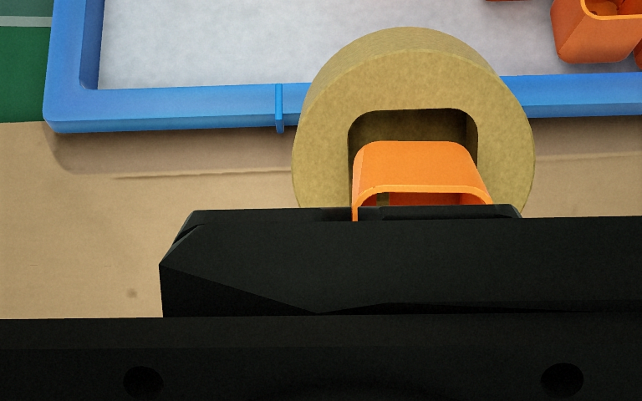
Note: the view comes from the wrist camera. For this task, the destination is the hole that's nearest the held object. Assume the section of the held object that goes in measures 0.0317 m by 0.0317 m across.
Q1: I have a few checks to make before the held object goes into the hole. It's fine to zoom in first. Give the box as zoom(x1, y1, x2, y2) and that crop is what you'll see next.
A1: zoom(240, 80, 550, 390)
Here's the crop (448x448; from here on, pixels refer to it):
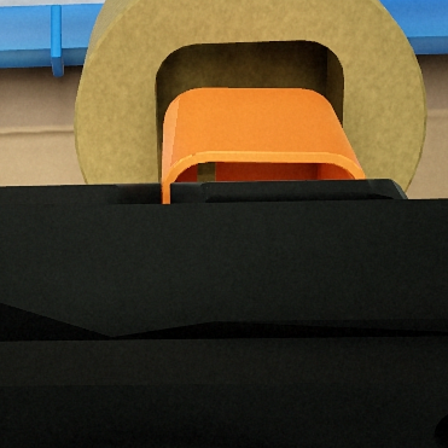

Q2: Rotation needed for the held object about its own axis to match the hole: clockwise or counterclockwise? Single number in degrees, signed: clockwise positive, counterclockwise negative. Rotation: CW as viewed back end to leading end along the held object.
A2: -2

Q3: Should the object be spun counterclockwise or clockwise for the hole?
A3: Counterclockwise

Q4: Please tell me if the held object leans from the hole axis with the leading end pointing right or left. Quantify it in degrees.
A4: 0°

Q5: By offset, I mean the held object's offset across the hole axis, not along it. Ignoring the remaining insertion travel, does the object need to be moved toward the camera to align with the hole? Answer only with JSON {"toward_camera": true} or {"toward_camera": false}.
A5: {"toward_camera": true}
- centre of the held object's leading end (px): (247, 165)
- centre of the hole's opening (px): (249, 131)
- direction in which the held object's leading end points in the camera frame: [0.05, -0.38, 0.93]
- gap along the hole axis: 4.1 mm
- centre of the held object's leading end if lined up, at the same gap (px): (250, 139)
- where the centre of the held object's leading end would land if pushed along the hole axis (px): (245, 156)
